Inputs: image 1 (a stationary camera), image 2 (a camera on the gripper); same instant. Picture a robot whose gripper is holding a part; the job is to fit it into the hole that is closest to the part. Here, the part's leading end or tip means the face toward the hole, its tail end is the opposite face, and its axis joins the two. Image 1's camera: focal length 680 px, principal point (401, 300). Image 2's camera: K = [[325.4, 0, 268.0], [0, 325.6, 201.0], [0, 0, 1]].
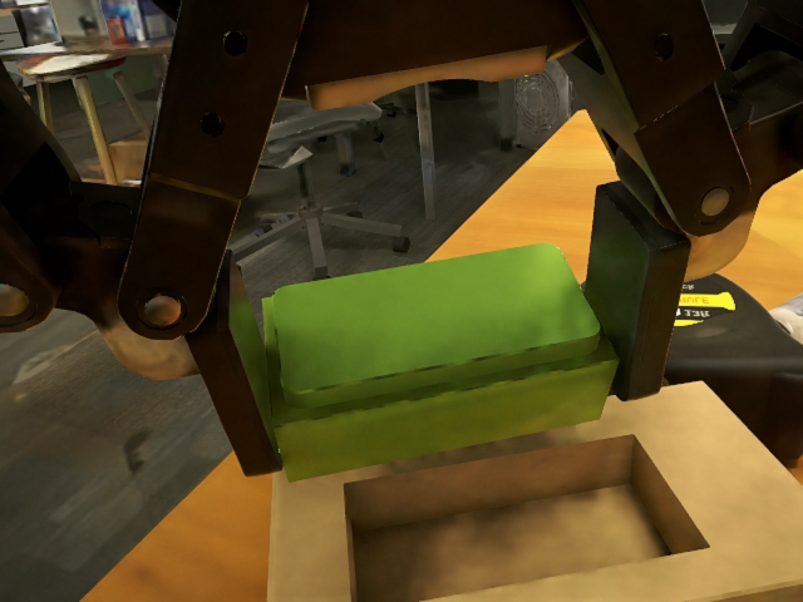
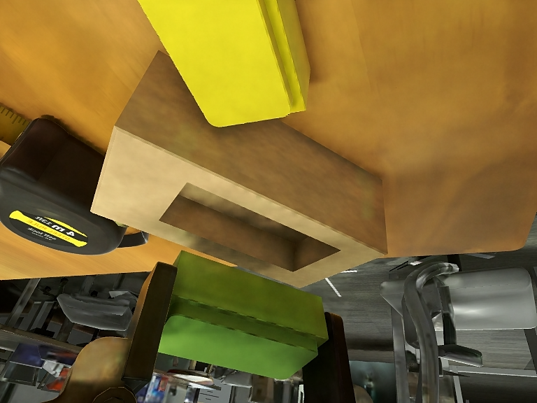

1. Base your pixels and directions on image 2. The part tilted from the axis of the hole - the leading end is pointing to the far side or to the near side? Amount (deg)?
18° to the far side

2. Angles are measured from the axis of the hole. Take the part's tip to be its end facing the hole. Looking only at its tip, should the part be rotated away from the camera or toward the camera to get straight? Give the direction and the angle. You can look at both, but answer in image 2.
Toward the camera, 18°

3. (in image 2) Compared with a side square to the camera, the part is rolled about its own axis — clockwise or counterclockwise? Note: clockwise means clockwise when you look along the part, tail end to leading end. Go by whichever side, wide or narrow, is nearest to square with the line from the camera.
clockwise

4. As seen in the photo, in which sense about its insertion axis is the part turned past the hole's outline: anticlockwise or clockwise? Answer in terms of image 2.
anticlockwise

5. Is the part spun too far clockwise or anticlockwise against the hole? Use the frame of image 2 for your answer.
anticlockwise

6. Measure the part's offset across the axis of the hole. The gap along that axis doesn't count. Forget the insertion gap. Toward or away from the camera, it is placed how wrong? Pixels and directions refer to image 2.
Too far away from the camera

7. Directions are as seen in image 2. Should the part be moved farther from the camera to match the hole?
No
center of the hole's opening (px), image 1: (510, 512)
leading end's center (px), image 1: (430, 386)
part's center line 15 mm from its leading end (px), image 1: (431, 341)
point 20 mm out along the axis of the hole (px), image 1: (508, 431)
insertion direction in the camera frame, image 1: [0.10, 0.88, 0.47]
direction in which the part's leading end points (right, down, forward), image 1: [0.03, 0.68, 0.73]
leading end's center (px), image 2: (239, 296)
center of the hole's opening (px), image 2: (249, 235)
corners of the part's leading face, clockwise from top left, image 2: (180, 249), (321, 296), (284, 331), (154, 295)
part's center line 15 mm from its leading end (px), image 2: (237, 328)
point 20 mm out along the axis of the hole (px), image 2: (240, 284)
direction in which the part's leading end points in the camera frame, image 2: [-0.03, -0.62, 0.78]
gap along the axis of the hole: 16.2 mm
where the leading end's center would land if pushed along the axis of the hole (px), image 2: (245, 261)
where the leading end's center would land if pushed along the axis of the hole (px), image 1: (436, 446)

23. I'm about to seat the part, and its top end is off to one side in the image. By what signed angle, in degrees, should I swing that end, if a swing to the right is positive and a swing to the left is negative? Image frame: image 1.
-4°

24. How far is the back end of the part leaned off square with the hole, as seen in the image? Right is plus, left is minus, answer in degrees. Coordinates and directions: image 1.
4°
